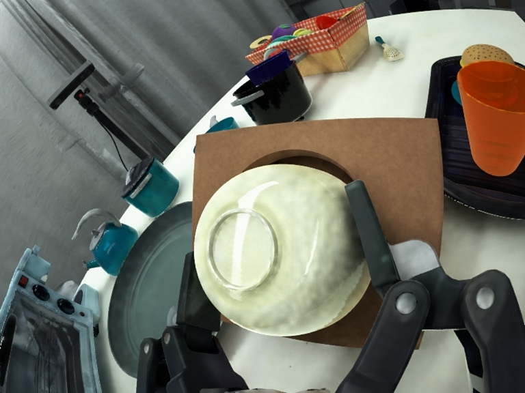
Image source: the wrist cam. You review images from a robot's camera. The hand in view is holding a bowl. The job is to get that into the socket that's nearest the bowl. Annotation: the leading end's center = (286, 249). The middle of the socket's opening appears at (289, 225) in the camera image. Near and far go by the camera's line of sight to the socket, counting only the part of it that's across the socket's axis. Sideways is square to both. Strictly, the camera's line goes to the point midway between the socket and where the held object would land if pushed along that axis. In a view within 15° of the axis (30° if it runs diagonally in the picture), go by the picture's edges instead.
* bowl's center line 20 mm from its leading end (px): (264, 249)
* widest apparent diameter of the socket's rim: 150 px
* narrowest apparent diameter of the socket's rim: 146 px
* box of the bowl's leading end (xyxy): [220, 167, 376, 332]
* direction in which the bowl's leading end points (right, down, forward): [0.52, 0.20, 0.83]
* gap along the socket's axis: 1.51 cm
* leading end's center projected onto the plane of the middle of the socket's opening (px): (295, 244)

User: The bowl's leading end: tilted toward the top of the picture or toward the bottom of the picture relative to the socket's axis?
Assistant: down

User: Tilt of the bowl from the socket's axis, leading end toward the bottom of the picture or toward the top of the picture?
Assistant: down

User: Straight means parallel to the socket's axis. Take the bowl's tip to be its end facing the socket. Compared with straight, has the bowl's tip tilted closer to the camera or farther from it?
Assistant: Closer to the camera.

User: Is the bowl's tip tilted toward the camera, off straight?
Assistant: Yes.
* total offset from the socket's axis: 1.06 cm
